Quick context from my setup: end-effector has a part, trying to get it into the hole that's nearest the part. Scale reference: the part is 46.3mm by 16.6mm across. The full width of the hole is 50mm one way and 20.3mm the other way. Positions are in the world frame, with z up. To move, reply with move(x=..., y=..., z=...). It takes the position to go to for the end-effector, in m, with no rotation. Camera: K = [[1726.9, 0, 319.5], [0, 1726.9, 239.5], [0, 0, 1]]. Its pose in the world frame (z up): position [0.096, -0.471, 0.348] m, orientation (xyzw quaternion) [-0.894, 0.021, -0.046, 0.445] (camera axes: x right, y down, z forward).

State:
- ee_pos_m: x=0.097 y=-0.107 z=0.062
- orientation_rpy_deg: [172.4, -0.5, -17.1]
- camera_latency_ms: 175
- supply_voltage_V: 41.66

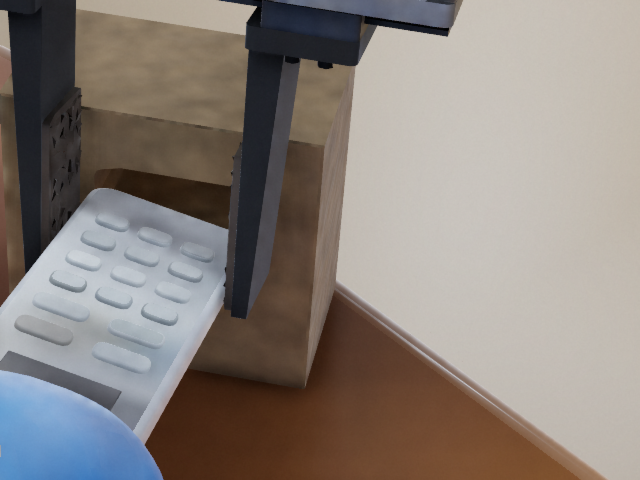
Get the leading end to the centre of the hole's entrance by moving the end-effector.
move(x=0.100, y=-0.097, z=0.062)
